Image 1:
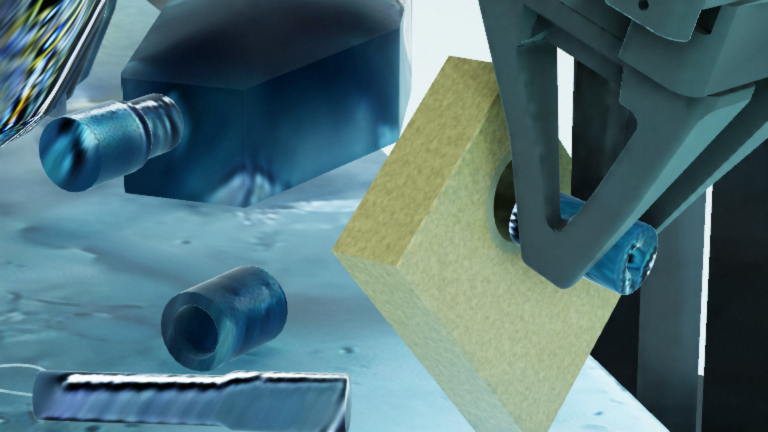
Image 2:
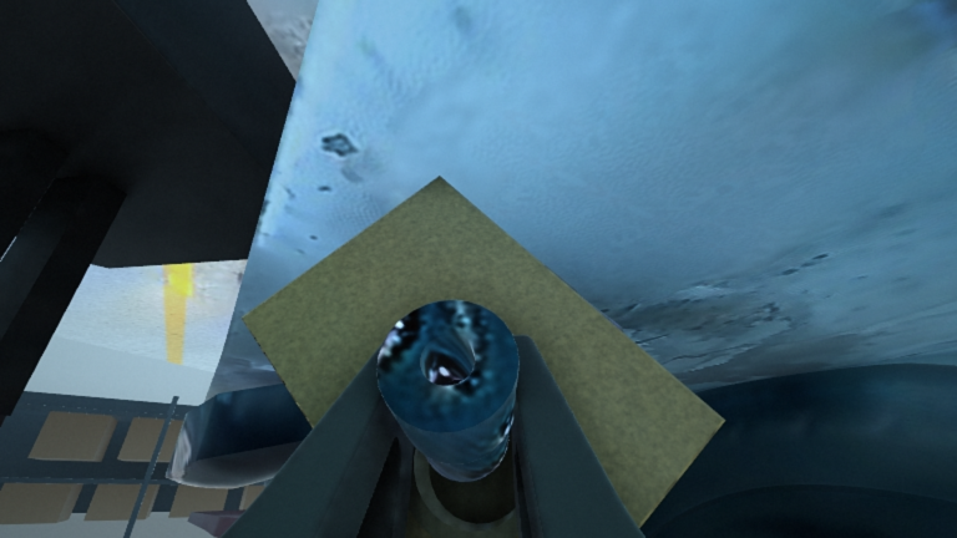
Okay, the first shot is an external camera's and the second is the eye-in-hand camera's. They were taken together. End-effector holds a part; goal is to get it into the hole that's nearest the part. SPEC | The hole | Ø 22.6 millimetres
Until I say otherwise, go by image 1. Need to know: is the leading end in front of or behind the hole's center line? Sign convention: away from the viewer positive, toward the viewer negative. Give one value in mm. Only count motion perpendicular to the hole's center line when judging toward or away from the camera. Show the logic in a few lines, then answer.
Leading end at [529, 214], hole at [521, 197]
Gap along the axis ≈ 1.4 mm
Pushed straight in, it lands at [524, 213]
Its miss has a component of 6.4 px away from the viewer
Scale that way ≈ 2.31 px/mm
Offset = 6.4 / 2.31 = 2.8 mm
So: +2.8

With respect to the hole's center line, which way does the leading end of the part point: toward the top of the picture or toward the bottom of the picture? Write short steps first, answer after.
Leading end at [529, 214]
30 mm back along its center line: [627, 256]
If it were straight, that would be at [630, 235]
The difference has a component of 20.9 px toward the bottom of the picture
At about 4.19 px/mm, that's 20.9 / 4.19 = 5.0 mm
Its back end leans asin(5.0 / 30) = 10° that way, so its leading end points toward the top of the picture
So: up

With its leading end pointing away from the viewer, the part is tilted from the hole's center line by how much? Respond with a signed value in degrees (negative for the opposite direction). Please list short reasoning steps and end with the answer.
Leading end at [529, 214]
30 mm back along its center line: [627, 256]
If it were straight, that would be at [630, 235]
The difference has a component of 2.6 px away from the viewer
At about 2.22 px/mm, that's 2.6 / 2.22 = 1.2 mm
Its back end leans asin(1.2 / 30) = 2° that way, so its leading end points toward the viewer
So: -2
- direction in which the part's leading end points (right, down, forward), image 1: [-0.74, -0.34, 0.58]
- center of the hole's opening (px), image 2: [473, 459]
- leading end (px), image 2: [465, 434]
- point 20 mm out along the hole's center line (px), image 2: [463, 451]
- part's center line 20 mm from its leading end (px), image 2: [456, 395]
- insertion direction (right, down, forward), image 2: [0.06, 0.47, 0.88]
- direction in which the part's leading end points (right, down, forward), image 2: [0.05, 0.62, 0.79]
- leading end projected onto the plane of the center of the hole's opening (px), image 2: [466, 435]
